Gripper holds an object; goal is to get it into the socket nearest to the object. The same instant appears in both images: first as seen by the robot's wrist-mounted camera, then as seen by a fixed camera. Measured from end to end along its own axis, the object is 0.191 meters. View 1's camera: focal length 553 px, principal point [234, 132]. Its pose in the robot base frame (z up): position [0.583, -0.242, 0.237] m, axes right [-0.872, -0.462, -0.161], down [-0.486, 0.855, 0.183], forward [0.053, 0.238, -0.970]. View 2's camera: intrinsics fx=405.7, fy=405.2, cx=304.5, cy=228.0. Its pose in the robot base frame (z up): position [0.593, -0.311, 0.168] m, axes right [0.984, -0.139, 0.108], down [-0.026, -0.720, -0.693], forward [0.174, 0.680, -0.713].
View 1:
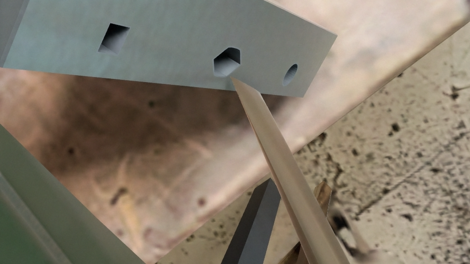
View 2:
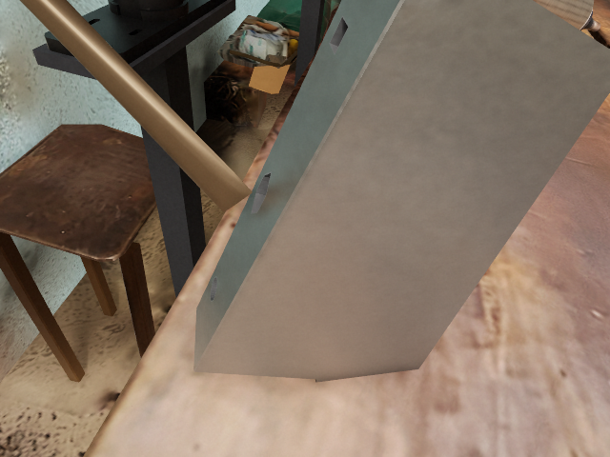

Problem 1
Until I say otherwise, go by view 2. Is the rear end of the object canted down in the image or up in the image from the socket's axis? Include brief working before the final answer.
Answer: Leading end at [237, 202]
50 mm back along its center line: [108, 67]
If it were straight, that would be at [52, 158]
The difference has a component of 103.2 px up in the image
At about 3.84 px/mm, that's 103.2 / 3.84 = 26.9 mm
Its rear end leans asin(26.9 / 50) = 33° that way, so its leading end points down in the image
Answer: up
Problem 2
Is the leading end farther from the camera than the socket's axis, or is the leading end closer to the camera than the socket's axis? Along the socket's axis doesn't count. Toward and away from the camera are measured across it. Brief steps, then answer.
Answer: View 2: leading end at [237, 202], socket at [260, 193]
View 1: leading end at [245, 84], socket at [227, 62]
Let g be the gap along the axis, d the offset away from view 2's camera, and s the offset downward in view 2
s ≈ 4.3 mm
In view 2 it looks 6.1 mm out along the axis: 0.96 g + 0.28 d - 0.01 s = 6.1
In view 1 it looks 2.8 mm across the axis (down is positive): 0.66 d - 0.75 s = 2.8
Solving: g = 3.7 mm, d = 9.1 mm
Answer: farther
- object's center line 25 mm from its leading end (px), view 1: [276, 151]
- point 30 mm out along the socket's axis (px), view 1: [319, 118]
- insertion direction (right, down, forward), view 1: [-0.77, -0.52, 0.37]
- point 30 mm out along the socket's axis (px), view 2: [153, 166]
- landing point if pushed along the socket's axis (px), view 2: [249, 205]
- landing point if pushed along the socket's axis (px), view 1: [235, 78]
